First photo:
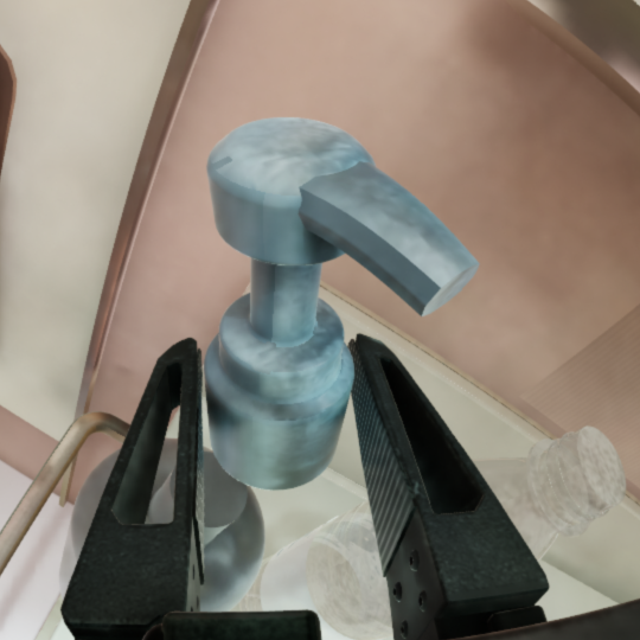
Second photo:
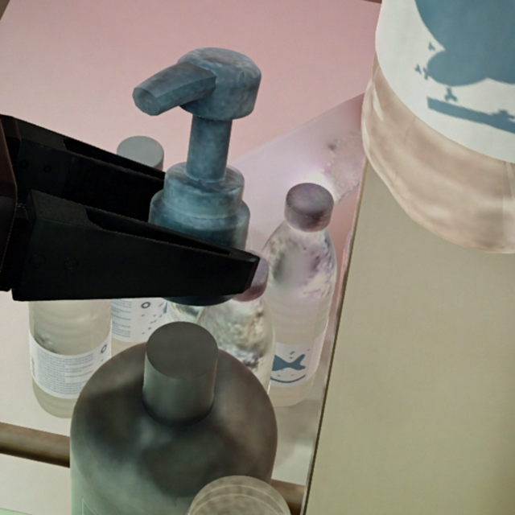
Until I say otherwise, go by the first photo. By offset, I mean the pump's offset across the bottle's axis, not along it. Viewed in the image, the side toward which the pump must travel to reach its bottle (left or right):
Left
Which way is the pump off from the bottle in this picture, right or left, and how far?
Right, 3.5 mm
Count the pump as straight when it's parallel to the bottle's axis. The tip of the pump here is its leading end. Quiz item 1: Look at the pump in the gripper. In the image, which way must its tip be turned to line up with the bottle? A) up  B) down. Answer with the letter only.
A
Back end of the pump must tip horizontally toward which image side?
Right
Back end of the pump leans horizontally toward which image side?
Left
